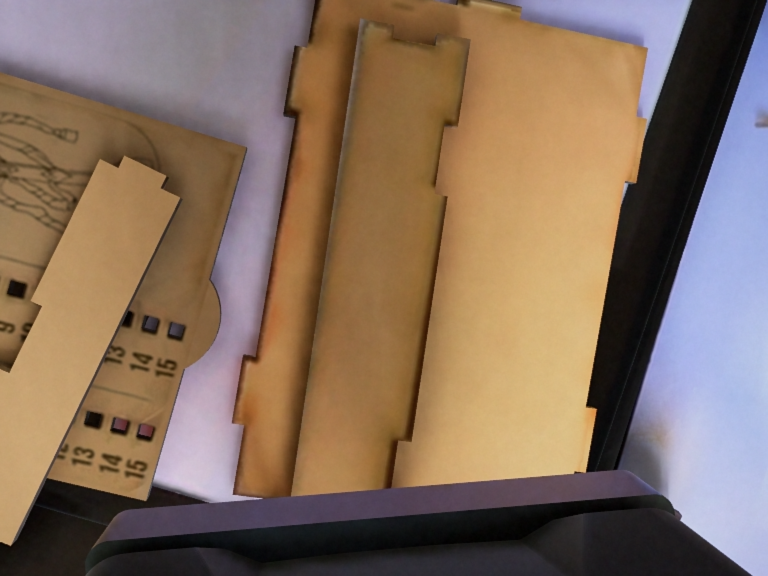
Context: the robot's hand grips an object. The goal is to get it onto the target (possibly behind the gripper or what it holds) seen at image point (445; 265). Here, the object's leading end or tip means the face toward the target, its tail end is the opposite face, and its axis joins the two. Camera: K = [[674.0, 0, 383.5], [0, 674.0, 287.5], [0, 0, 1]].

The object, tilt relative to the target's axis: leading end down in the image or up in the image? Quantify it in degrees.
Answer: down, 1 deg
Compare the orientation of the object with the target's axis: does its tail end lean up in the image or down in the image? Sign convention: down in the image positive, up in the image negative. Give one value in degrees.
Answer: -1
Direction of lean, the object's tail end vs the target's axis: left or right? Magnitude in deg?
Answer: left, 1 deg
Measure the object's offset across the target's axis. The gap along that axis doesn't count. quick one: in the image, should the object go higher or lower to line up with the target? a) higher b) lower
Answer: a
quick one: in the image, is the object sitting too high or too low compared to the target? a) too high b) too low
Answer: b
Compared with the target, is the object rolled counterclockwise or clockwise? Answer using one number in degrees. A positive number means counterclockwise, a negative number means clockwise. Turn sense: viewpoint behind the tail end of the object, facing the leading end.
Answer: 1
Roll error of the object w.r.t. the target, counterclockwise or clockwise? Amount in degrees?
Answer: counterclockwise, 1 deg
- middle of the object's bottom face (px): [368, 318]
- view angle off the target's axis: 12 deg
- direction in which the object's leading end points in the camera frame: [-0.09, -0.02, 1.00]
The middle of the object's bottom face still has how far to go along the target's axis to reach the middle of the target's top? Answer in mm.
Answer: Unclear when looking along the axis: roughly 0 to 8 mm. A side view would settle it.
